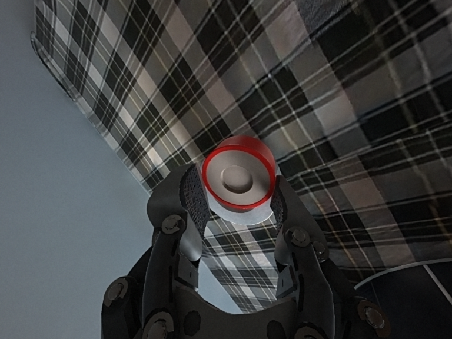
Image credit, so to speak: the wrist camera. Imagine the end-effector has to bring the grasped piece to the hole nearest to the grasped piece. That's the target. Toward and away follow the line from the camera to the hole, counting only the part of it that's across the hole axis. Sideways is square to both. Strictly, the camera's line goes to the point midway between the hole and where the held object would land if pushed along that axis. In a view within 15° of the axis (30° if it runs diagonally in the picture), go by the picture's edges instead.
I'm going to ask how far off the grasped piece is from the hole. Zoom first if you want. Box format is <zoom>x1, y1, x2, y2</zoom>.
<zoom>140, 10, 380, 250</zoom>
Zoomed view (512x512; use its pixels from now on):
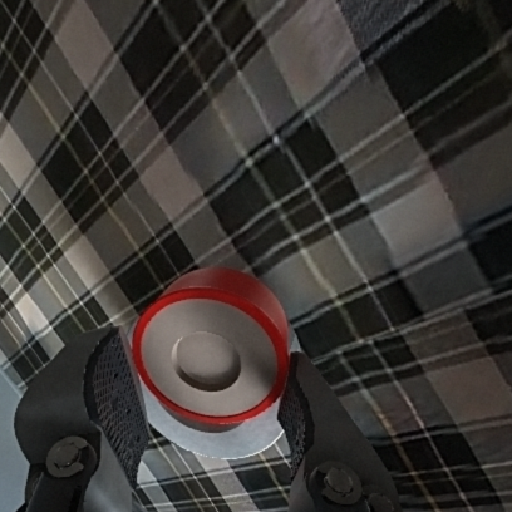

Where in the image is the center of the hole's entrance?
[197, 386]

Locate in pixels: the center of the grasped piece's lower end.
[218, 330]

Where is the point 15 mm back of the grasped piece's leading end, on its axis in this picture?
[210, 349]

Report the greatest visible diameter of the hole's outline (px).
115 px

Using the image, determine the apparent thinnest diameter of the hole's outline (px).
89 px

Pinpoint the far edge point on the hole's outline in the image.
[171, 416]

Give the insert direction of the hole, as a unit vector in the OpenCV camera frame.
[0.42, -0.39, 0.82]

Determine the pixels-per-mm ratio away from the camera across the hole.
1.7

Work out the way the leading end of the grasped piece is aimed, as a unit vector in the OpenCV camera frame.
[0.28, -0.48, 0.83]

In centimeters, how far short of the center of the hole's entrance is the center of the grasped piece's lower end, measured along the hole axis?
0.4 cm

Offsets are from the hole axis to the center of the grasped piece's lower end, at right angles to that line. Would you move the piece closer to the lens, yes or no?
No
